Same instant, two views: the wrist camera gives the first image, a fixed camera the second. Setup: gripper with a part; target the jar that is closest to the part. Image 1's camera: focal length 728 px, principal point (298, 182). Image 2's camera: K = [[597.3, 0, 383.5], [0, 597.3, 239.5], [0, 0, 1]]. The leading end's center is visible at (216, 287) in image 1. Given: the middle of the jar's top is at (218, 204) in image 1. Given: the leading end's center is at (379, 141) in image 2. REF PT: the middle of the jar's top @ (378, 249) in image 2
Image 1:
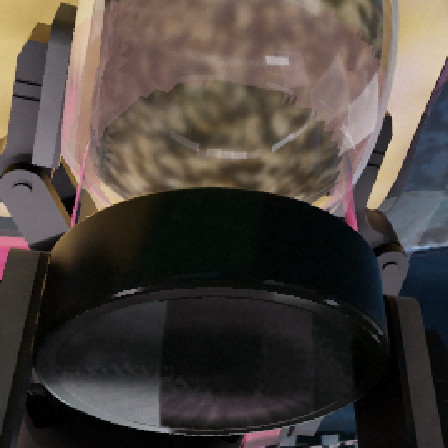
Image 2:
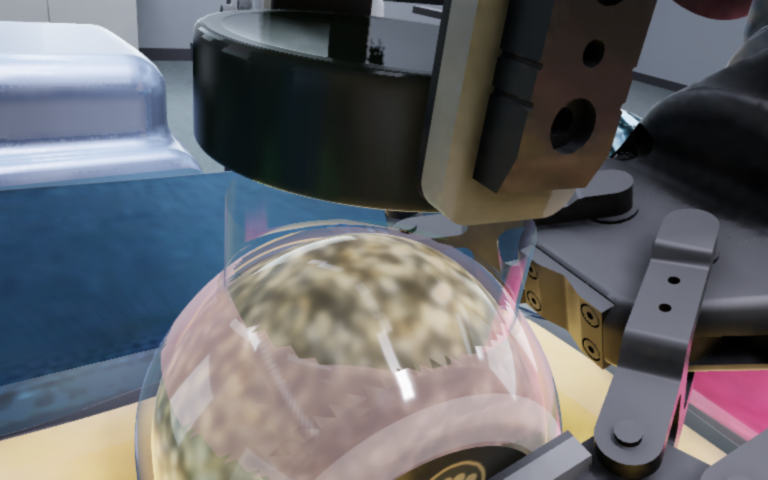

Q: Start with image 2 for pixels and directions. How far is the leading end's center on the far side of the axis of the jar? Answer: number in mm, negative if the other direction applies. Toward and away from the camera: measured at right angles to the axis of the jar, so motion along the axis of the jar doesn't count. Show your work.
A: Image 2: leading end at (379, 141), jar at (378, 249)
Image 1: leading end at (216, 287), jar at (218, 204)
Let g be the gap along the axis, d the offset away from image 2's camera, and s the offset to the right in image 2
s ≈ -2.7 mm
In image 2 it looks 19.7 mm out along the axis: 0.89 g + 0.45 d + 0.01 s = 19.7
In image 1 it looks 0.3 mm across the axis (right is positive): 0.76 d - 0.65 s = 0.3
Solving: g = 23.1 mm, d = -1.9 mm
Answer: -1.9
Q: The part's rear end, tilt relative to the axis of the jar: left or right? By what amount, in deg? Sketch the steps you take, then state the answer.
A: Leading end at (379, 141)
10 mm back along its center line: (385, 86)
If it were straight, that would be at (386, 86)
The difference has a component of 0.9 px left
At about 5.7 px/mm, that's 0.9 / 5.7 = 0.2 mm
Its rear end leans asin(0.2 / 10) = 1° that way, so its leading end points right
Answer: left, 1°
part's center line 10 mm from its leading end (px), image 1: (215, 333)
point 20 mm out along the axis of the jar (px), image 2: (392, 155)
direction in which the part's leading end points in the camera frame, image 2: [-0.12, 0.89, 0.44]
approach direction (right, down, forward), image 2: [-0.13, 0.89, 0.44]
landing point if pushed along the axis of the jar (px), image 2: (364, 252)
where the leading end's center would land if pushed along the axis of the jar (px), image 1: (219, 195)
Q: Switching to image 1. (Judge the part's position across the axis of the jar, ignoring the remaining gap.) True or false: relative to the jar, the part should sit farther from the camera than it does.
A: True
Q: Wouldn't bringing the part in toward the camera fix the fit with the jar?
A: No
